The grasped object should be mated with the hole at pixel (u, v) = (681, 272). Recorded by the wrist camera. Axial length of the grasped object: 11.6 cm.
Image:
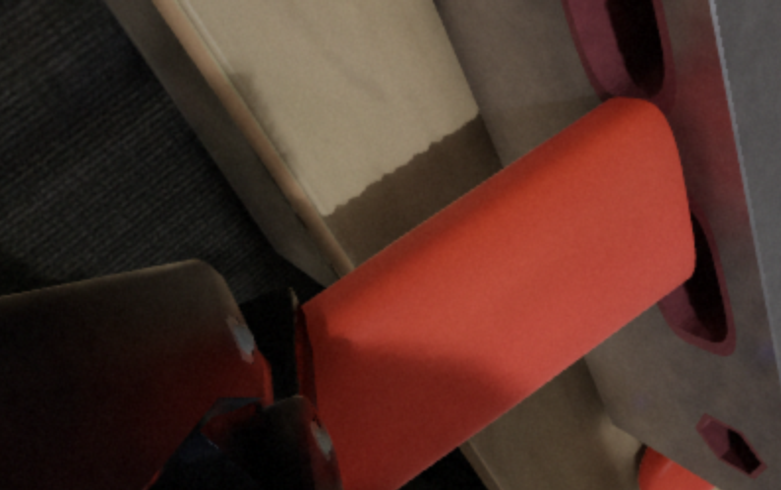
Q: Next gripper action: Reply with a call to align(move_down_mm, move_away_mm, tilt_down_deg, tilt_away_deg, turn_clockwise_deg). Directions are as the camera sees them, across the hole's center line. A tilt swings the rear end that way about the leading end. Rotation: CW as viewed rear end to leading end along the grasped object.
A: align(17.1, 18.4, 4, 1, 0)
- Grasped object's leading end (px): [651, 193]
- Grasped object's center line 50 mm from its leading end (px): [452, 331]
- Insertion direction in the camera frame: [0.76, -0.63, 0.15]
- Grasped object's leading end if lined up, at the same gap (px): [668, 284]
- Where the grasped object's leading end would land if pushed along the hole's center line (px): [666, 180]
